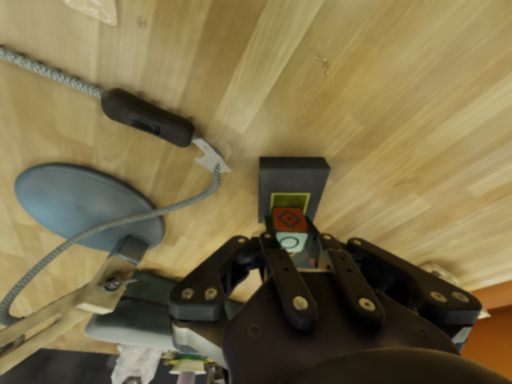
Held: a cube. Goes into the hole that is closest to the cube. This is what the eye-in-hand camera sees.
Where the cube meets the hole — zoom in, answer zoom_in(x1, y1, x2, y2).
zoom_in(230, 160, 330, 260)
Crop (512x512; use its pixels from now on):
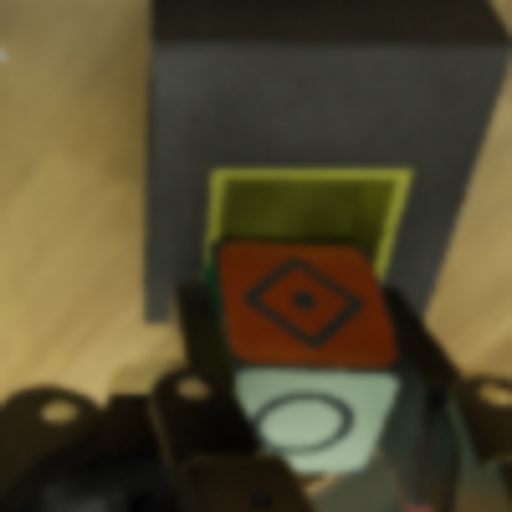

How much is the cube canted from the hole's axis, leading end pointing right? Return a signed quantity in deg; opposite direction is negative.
-1

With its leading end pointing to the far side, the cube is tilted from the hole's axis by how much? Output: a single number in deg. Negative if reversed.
+1

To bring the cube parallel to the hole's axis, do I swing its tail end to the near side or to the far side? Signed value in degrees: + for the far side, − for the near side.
+1

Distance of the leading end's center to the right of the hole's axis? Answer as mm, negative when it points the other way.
-6

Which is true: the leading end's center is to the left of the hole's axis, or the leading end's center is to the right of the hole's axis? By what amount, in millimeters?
Left, 6 mm

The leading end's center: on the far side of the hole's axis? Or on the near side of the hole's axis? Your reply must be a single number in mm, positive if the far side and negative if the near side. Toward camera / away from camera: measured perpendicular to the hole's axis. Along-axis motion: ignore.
+6
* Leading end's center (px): (276, 296)
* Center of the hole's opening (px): (299, 240)
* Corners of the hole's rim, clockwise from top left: (224, 178), (397, 179), (366, 296), (212, 295)
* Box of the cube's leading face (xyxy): [192, 238, 368, 348]
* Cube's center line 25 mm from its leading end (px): (297, 403)
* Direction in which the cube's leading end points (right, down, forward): [-0.02, -0.62, 0.78]
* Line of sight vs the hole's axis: 46 degrees
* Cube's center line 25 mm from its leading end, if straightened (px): (294, 405)
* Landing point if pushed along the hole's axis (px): (271, 266)
